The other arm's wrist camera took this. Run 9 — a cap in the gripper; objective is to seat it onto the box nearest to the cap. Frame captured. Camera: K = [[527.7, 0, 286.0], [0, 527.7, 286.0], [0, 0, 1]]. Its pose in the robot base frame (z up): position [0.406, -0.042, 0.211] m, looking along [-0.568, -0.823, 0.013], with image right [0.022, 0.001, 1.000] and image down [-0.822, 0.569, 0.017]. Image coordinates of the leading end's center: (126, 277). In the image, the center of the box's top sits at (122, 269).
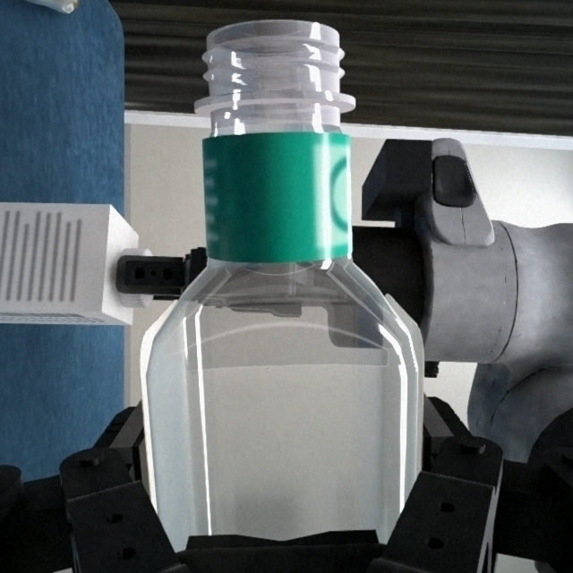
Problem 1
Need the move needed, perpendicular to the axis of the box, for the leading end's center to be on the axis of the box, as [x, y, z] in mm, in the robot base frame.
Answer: [3.9, -3.3, 0.0]
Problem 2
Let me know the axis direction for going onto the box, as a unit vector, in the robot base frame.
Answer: [0.00, 0.00, -1.00]
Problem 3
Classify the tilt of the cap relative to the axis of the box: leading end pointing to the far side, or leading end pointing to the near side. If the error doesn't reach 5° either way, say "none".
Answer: none
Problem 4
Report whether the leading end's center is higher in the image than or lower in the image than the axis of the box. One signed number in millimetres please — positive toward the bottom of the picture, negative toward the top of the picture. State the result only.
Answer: +5
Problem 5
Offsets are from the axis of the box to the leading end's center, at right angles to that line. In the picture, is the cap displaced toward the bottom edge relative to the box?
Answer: Yes
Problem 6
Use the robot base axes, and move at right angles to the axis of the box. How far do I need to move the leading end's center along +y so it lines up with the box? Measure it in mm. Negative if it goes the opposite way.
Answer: -3
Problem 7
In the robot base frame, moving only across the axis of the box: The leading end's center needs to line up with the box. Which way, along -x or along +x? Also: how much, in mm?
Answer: 4 mm +x
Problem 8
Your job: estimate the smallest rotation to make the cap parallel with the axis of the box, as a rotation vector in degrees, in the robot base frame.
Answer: [1, 0, 0]
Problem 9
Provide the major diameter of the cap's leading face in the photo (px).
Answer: 60
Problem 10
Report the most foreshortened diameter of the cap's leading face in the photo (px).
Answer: 18
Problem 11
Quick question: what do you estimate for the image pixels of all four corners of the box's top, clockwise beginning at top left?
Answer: (110, 204), (138, 235), (132, 325), (101, 312)
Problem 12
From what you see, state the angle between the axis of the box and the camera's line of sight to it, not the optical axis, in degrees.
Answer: 73
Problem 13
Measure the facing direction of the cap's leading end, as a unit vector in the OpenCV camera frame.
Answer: [-1.00, -0.02, 0.00]
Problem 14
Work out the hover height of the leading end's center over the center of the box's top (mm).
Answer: 3
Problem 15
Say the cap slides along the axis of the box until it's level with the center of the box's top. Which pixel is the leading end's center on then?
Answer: (121, 277)
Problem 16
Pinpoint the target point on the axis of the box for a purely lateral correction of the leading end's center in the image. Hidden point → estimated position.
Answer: (126, 269)
